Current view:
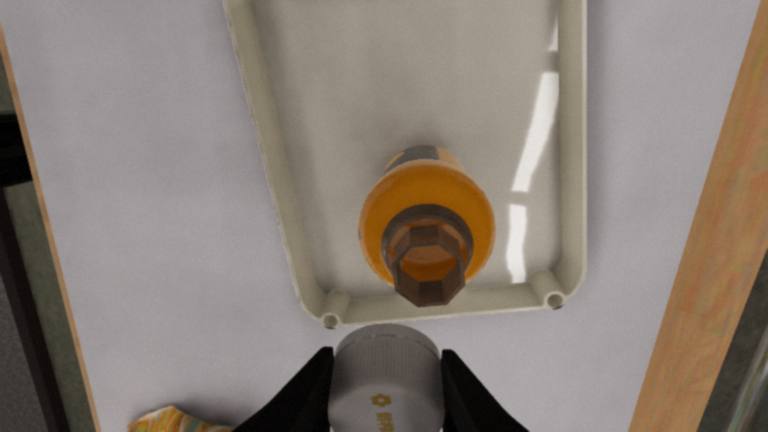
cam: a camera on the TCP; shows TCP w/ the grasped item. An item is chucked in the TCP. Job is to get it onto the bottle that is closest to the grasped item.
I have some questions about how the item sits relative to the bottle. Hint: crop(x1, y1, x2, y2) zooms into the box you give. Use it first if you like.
crop(280, 172, 540, 432)
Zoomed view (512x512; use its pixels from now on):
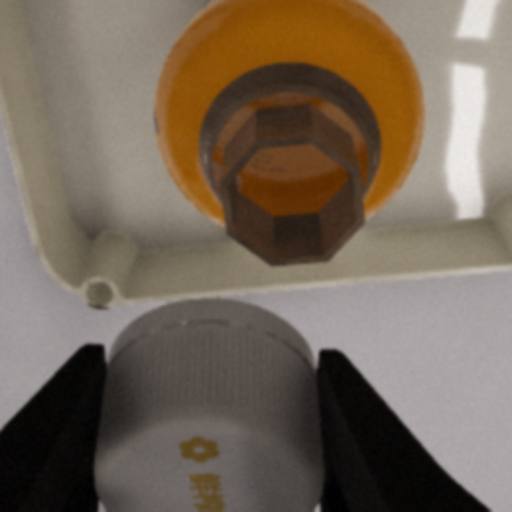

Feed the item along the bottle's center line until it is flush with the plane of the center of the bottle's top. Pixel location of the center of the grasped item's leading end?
[221, 281]

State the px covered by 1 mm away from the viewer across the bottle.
5.3

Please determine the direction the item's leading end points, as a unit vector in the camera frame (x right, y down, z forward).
[0.03, -0.52, 0.86]

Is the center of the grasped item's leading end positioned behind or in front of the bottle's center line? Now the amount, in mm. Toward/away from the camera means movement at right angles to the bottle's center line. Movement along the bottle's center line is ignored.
behind, 16.3 mm

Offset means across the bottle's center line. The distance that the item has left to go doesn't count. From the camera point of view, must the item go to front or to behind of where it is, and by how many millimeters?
To front, 16.3 mm

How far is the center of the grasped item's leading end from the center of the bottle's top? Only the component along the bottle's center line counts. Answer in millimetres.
24.0 mm

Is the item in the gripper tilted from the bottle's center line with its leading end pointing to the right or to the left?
left

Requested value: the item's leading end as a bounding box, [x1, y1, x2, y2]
[107, 296, 315, 435]

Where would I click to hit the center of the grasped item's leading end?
[211, 370]

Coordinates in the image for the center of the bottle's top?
[292, 203]

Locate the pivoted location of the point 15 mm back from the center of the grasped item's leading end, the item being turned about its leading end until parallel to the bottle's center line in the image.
[202, 446]

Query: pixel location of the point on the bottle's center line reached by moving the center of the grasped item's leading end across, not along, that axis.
[296, 280]

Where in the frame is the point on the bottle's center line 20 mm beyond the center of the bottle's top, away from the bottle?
[295, 265]

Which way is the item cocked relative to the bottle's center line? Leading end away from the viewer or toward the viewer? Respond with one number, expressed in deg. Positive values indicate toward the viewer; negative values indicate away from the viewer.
+12.8

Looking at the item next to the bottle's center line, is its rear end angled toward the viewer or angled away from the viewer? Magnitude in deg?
away, 12.8 degrees

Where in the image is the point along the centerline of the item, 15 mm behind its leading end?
[208, 464]

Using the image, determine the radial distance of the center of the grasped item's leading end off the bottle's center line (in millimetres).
20.2 mm
